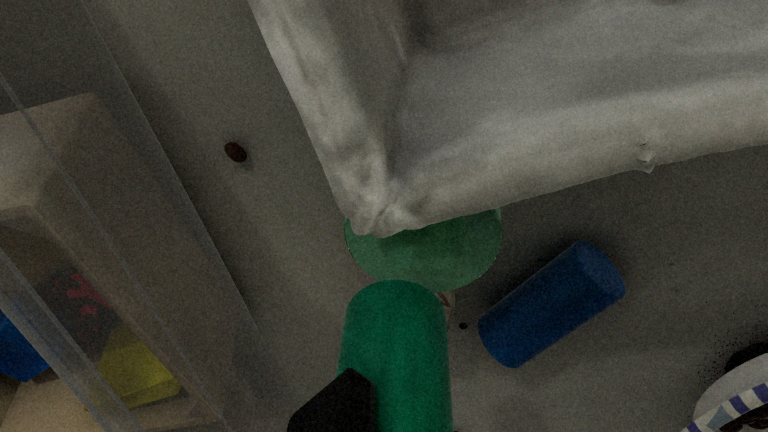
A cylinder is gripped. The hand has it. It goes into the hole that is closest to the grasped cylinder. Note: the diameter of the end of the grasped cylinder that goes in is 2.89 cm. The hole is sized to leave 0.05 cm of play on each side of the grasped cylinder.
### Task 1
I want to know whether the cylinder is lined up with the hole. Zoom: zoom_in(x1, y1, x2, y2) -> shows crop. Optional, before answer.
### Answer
zoom_in(270, 102, 600, 432)
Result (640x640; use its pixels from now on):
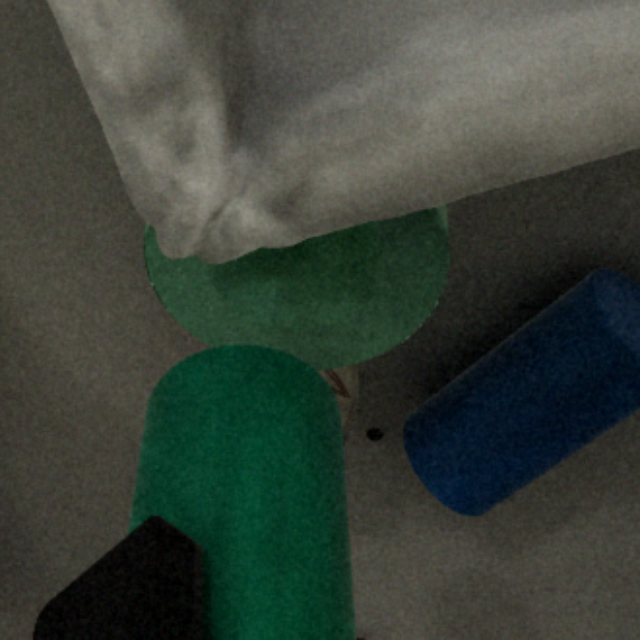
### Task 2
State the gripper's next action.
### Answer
Tilt the cylinder's tail end 4° to the left and 7° away from the viewer, pivoting on its leading end. Move the cylinder 5.0 mm to the right and 2.5 mm toward the viewer. Then push it straight in.
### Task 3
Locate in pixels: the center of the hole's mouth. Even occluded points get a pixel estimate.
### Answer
[293, 263]
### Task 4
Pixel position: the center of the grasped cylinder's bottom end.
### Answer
[243, 420]
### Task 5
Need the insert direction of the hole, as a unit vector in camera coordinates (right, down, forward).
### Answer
[0.11, -0.61, 0.79]
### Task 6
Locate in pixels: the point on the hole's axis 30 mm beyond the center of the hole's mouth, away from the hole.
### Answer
[280, 391]
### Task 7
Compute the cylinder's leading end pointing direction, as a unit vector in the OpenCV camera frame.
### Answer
[0.04, -0.51, 0.86]
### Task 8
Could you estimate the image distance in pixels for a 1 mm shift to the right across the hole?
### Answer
6.0
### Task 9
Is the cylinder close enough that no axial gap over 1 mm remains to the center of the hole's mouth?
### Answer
No
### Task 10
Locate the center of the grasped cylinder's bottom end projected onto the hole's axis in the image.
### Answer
[278, 413]
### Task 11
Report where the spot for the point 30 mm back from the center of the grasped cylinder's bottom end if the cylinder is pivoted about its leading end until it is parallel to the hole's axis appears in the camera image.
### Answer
[220, 595]
